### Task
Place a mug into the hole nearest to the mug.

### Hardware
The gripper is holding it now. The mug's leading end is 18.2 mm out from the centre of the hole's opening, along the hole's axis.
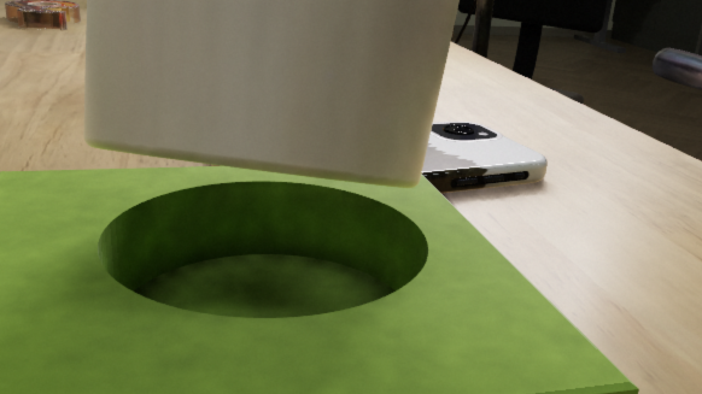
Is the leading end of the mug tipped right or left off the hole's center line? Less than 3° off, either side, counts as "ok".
left

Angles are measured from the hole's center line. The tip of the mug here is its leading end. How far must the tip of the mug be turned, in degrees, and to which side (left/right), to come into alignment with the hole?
6 degrees, right

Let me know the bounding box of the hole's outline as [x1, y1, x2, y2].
[98, 181, 428, 317]

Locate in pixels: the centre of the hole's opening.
(268, 235)

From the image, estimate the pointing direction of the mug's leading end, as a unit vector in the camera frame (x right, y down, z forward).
[-0.13, 0.99, 0.05]

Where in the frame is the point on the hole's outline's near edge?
(268, 318)

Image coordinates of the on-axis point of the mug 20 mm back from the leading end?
(268, 73)

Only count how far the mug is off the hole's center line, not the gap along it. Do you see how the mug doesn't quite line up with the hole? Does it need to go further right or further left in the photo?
It needs to go further right.

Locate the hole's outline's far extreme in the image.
(267, 181)

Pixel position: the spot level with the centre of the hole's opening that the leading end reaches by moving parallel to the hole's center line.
(256, 246)

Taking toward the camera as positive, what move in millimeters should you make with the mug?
-5.8 mm

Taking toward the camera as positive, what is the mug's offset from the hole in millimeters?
5.8 mm

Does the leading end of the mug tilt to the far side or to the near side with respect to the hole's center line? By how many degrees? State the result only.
18° to the near side

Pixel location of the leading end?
(256, 168)
